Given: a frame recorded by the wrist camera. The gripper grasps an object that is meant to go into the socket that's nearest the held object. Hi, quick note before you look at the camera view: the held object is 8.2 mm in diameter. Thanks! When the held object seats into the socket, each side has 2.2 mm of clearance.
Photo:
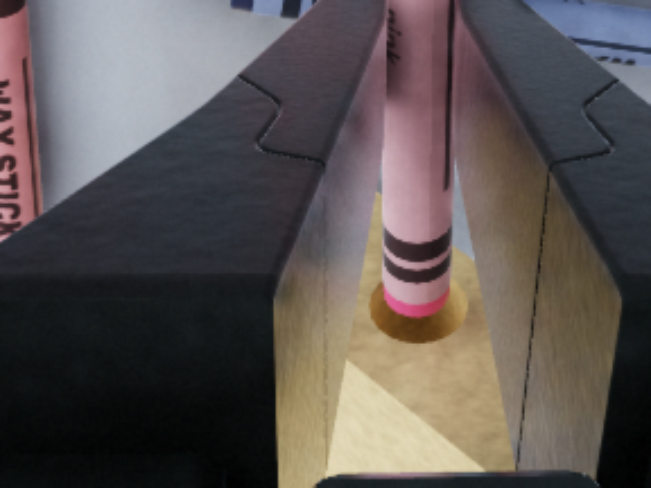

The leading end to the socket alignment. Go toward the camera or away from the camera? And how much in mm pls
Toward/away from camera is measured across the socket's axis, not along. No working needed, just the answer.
5 mm away
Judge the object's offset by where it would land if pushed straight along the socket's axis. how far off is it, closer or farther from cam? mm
closer, 5 mm
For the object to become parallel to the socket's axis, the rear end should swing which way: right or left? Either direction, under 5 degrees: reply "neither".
neither
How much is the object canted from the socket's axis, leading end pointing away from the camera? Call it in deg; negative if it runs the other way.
3
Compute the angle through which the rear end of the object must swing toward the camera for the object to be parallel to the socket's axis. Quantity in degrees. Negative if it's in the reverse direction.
-3
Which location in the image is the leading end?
(416, 293)
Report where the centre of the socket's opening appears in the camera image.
(418, 305)
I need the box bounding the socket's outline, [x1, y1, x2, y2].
[369, 269, 467, 343]
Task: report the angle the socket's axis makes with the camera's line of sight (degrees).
42
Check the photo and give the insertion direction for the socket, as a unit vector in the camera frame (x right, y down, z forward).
[-0.05, 0.83, 0.55]
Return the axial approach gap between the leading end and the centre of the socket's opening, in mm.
7
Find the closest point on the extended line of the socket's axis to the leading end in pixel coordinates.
(419, 266)
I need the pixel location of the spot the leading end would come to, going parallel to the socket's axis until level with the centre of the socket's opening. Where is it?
(415, 332)
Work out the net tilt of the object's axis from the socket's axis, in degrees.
3
